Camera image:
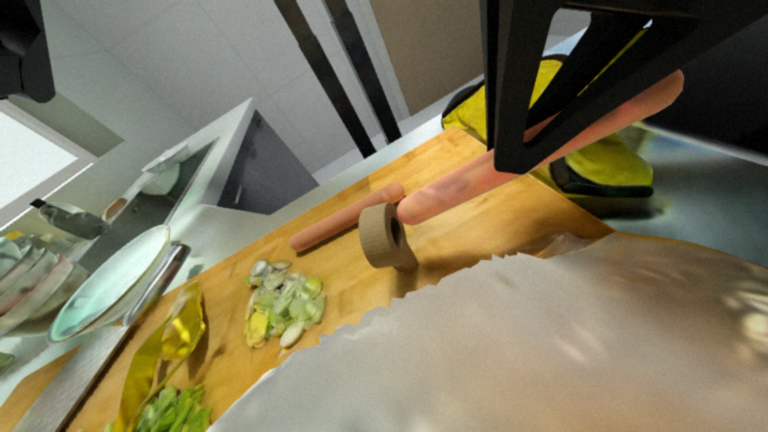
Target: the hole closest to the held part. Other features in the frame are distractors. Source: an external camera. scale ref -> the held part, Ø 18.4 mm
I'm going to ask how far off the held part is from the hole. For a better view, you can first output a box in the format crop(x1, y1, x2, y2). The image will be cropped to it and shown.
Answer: crop(360, 130, 530, 300)
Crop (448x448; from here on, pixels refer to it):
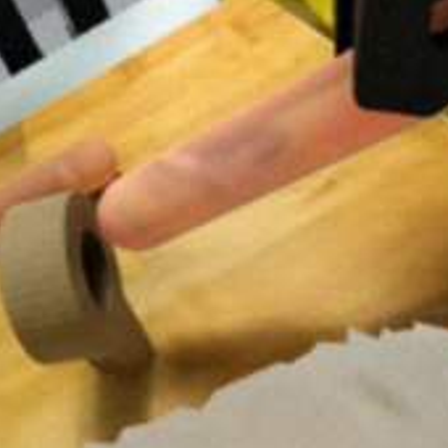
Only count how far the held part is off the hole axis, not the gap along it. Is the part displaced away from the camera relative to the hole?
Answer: Yes
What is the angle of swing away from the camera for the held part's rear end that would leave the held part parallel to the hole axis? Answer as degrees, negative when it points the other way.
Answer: 11.0
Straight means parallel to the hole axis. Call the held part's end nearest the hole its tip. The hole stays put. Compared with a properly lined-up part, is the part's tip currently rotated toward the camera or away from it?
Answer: The tip is rotated 11.0° away from the camera.
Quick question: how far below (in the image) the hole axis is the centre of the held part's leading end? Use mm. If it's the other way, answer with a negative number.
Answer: -9.1
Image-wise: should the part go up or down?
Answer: Down
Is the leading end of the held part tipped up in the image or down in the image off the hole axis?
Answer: Down
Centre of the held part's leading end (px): [104, 229]
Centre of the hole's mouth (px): [97, 270]
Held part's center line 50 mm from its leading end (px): [300, 129]
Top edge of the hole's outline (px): [87, 227]
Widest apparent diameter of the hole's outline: 86 px
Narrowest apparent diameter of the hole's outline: 25 px
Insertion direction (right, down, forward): [-0.91, 0.23, 0.33]
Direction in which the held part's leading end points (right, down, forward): [-0.77, 0.41, 0.48]
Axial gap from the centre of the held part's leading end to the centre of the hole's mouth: 1.8 mm
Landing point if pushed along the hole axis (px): [97, 231]
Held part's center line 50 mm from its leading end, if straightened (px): [319, 176]
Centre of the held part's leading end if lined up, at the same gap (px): [104, 268]
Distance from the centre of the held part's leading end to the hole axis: 11.8 mm
